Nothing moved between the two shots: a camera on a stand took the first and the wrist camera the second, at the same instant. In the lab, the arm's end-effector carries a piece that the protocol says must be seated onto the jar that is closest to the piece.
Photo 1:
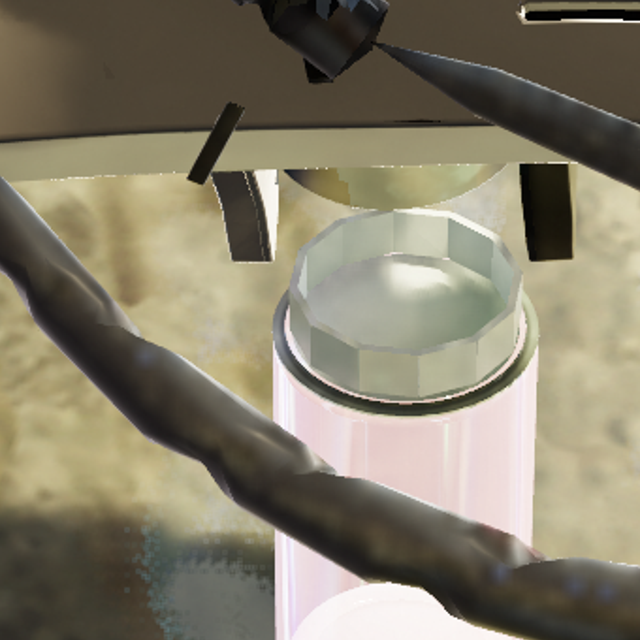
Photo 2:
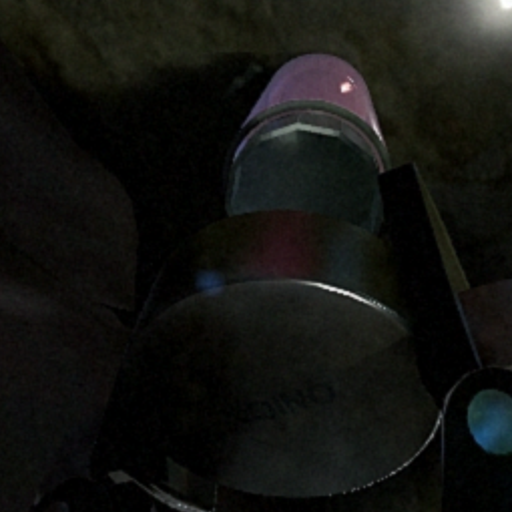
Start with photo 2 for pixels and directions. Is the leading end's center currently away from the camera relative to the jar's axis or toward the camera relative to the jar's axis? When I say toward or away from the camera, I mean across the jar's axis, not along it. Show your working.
Photo 2: leading end at [288, 321], jar at [304, 201]
Photo 1: leading end at [398, 106], jar at [405, 279]
Let g be the gap along the axis, d the offset away from photo 2's camera, and s the offset to the right in photo 2
s ≈ 0.0 mm
In photo 2 it looks 18.3 mm out along the axis: 0.44 g + 0.9 d = 18.3
In photo 1 it looks 26.9 mm out along the axis: 0.77 g - 0.52 d - 0.37 s = 26.9
Solving: g = 36.6 mm, d = 2.4 mm
=> Away

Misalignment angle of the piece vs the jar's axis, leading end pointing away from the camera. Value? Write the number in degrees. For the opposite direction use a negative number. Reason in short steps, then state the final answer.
Leading end at [288, 321]
10 mm back along its center line: [282, 383]
If it were straight, that would be at [281, 372]
The difference has a component of 12.1 px away from the camera
At about 6.28 px/mm, that's 12.1 / 6.28 = 1.9 mm
Its tail end leans asin(1.9 / 10) = 11° that way, so its leading end points toward the camera
=> -11

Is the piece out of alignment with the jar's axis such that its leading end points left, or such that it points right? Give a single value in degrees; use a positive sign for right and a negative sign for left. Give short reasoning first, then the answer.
Leading end at [288, 321]
10 mm back along its center line: [282, 383]
If it were straight, that would be at [281, 372]
The difference has a component of 2.3 px right
At about 7.26 px/mm, that's 2.3 / 7.26 = 0.3 mm
Its tail end leans asin(0.3 / 10) = 2° that way, so its leading end points left
=> -2
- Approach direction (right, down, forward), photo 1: [-0.01, 0.74, 0.67]
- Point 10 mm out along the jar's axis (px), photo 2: [301, 223]
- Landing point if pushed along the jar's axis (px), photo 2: [303, 211]
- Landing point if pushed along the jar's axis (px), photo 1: [396, 287]

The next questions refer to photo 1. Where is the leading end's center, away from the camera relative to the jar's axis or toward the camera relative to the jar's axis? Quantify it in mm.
2.0 mm toward

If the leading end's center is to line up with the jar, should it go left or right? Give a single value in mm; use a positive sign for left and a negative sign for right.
-1.4

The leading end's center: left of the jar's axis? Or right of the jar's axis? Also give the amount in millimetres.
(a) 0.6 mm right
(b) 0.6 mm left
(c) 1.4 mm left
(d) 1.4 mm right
c

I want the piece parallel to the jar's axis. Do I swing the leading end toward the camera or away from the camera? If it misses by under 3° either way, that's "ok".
Toward

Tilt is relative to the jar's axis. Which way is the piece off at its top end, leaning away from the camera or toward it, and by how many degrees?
Toward the camera, 10°
